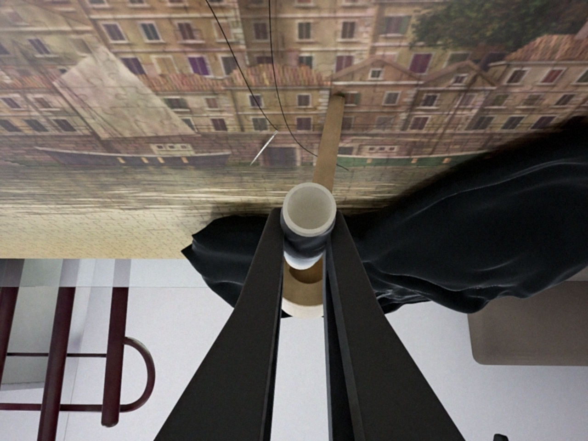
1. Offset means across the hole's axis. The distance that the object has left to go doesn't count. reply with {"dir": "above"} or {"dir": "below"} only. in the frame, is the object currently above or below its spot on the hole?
{"dir": "above"}
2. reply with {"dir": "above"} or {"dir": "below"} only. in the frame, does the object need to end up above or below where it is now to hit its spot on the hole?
{"dir": "below"}
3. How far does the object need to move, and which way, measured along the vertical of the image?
1.1 mm toward the bottom
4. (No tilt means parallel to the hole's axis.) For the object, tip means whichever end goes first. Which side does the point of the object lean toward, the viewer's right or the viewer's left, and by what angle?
The viewer's left, 1.8°
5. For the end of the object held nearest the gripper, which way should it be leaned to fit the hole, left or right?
left
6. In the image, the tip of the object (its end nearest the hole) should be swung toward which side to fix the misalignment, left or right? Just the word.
right
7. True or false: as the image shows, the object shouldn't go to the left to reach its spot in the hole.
True
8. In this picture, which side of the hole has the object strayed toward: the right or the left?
It has strayed toward the left.
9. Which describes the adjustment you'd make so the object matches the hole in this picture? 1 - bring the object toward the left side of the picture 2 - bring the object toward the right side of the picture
2
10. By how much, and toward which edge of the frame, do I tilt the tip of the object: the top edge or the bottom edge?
4.6° toward the bottom edge
